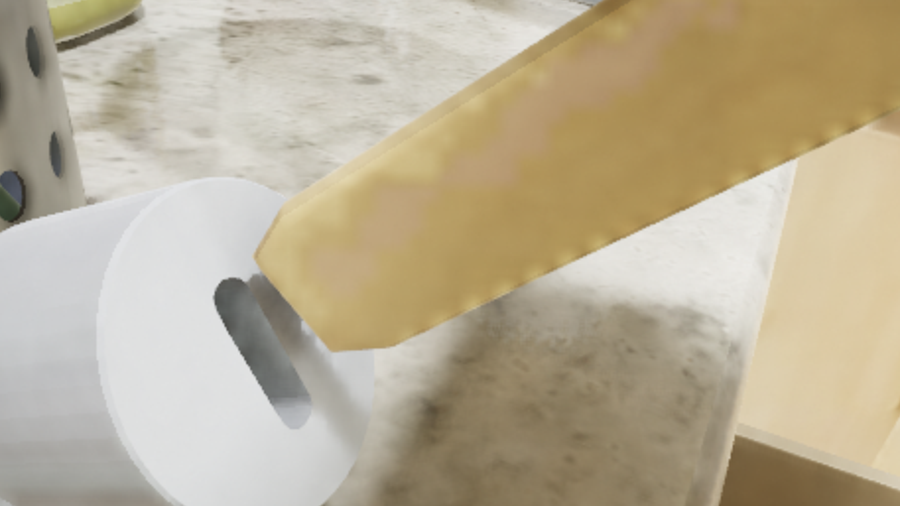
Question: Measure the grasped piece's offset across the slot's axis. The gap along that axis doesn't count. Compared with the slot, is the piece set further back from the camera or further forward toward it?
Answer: Further back

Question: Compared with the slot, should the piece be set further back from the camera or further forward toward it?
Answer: Further forward

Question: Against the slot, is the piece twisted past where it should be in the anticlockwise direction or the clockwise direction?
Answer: anticlockwise

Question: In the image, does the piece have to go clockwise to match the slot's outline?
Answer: Yes.

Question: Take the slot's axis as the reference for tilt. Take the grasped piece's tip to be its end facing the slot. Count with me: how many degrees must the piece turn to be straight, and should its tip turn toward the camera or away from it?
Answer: 7 degrees, toward the camera.

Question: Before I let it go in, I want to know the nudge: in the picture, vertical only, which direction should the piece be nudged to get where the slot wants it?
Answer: Down

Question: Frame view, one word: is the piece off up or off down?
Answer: up

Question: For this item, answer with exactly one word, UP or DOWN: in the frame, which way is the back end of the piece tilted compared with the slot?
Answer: UP

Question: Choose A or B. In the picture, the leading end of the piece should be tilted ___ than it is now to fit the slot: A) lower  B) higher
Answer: B
